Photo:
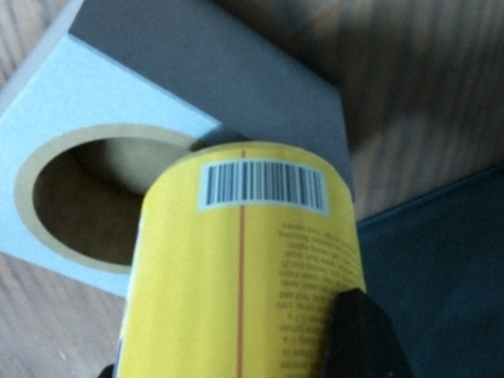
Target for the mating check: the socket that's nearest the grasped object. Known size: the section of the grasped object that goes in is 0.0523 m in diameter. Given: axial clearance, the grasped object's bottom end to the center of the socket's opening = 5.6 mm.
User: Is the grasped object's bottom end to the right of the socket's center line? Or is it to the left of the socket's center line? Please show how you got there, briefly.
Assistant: Leading end at (249,195), socket at (136,208)
Gap along the axis ≈ 5.6 mm
Pushed straight in, it lands at (249,178)
Its miss has a component of 107.6 px to the right
Scale that way ≈ 3.86 px/mm
Offset = 107.6 / 3.86 = 27.9 mm
So: Right
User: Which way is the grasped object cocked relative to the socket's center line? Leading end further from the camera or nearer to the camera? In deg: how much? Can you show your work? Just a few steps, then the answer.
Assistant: If it were straight, the grasped object would be seen about 49° from end-on
It's seen about 57° from end-on
Its tail end leans 57 - 49 = 8° further from the camera, so its leading end points nearer to the camera
So: Nearer, 8°
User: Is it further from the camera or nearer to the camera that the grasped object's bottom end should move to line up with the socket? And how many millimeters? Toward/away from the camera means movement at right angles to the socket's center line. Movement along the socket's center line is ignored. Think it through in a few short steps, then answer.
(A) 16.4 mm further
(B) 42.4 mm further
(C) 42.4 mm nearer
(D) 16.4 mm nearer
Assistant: Leading end at (249,195), socket at (136,208)
Gap along the axis ≈ 5.6 mm
Pushed straight in, it lands at (249,178)
Its miss has a component of 41.4 px nearer to the camera
Scale that way ≈ 2.52 px/mm
Offset = 41.4 / 2.52 = 16.4 mm
So: A
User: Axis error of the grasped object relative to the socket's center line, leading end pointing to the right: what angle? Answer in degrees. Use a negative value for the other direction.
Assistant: -3
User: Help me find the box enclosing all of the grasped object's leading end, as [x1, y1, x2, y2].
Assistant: [153, 136, 341, 241]
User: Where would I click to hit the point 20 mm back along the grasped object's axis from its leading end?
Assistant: (248,269)
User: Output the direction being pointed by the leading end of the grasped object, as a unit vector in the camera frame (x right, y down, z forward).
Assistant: [-0.08, -0.72, 0.69]
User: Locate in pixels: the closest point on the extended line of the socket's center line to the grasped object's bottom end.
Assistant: (132,225)
